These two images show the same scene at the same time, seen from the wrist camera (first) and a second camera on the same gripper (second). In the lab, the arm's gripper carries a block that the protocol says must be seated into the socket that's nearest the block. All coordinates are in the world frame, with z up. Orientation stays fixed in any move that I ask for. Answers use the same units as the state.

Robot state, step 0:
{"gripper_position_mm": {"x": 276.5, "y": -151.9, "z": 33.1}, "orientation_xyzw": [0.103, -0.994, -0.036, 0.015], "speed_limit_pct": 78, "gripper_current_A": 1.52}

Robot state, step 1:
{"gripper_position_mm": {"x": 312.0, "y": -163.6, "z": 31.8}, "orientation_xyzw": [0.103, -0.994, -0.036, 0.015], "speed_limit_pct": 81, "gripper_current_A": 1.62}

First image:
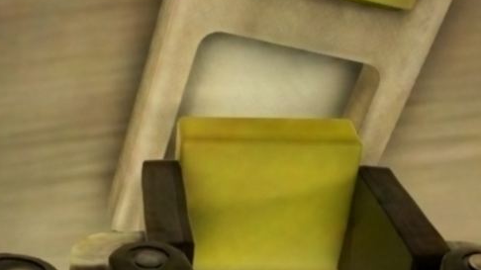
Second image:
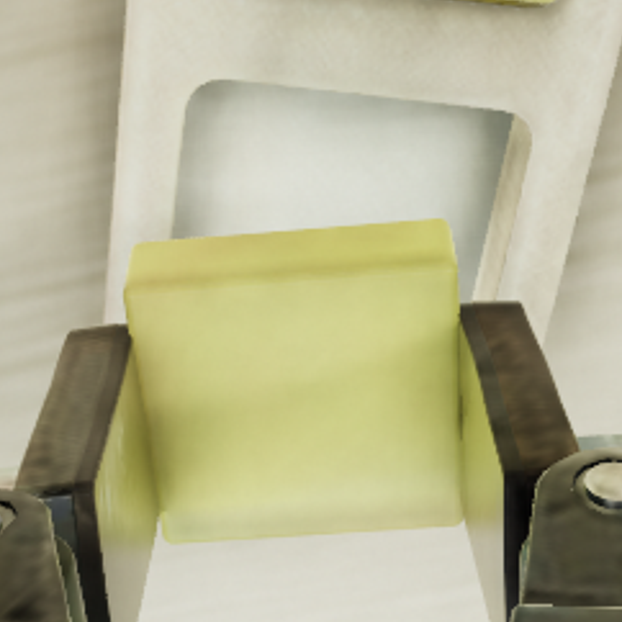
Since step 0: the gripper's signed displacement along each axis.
{"x": 35.5, "y": -11.7, "z": -1.3}
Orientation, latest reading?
[0.103, -0.994, -0.036, 0.015]
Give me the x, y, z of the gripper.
{"x": 312.0, "y": -163.6, "z": 31.8}
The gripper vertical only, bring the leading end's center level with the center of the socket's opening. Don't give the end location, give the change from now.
{"x": 0.0, "y": 0.0, "z": -20.2}
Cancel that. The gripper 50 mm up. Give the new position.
{"x": 312.0, "y": -163.6, "z": 81.8}
